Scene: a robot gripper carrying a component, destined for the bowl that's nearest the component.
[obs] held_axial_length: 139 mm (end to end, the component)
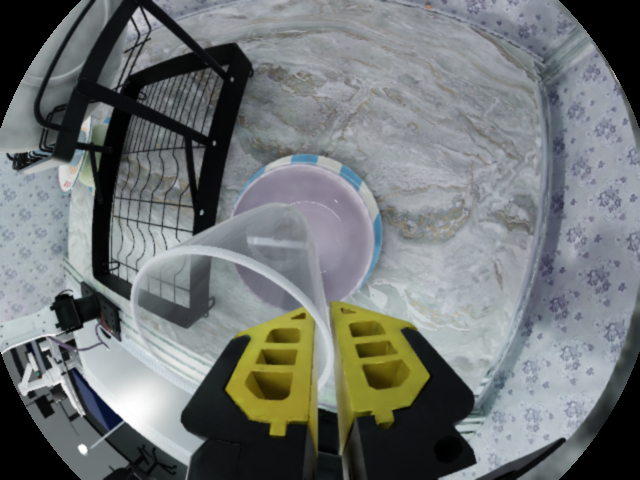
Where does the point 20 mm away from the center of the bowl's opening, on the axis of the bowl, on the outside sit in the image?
[288, 242]

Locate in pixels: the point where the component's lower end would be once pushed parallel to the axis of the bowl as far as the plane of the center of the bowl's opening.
[285, 234]

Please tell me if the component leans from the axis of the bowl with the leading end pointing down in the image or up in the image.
Up

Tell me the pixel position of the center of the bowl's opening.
[294, 240]

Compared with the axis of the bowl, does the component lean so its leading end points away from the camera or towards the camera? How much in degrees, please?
Away, 5°

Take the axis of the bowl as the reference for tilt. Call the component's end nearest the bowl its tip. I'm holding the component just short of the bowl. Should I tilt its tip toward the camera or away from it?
Toward the camera.

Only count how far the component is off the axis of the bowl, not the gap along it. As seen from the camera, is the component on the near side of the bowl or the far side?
far

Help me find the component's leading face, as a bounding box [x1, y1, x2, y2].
[245, 202, 312, 266]

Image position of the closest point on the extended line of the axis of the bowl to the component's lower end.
[288, 242]

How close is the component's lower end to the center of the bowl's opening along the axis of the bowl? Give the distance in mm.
Unclear from this far: probably 2 to 26 mm. A closer look would settle it.

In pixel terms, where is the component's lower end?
[278, 235]

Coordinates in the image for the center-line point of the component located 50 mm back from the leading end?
[266, 258]

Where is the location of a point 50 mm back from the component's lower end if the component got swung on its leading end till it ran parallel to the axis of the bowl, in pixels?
[254, 239]

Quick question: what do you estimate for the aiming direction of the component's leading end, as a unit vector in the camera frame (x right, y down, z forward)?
[0.00, -0.33, 0.94]
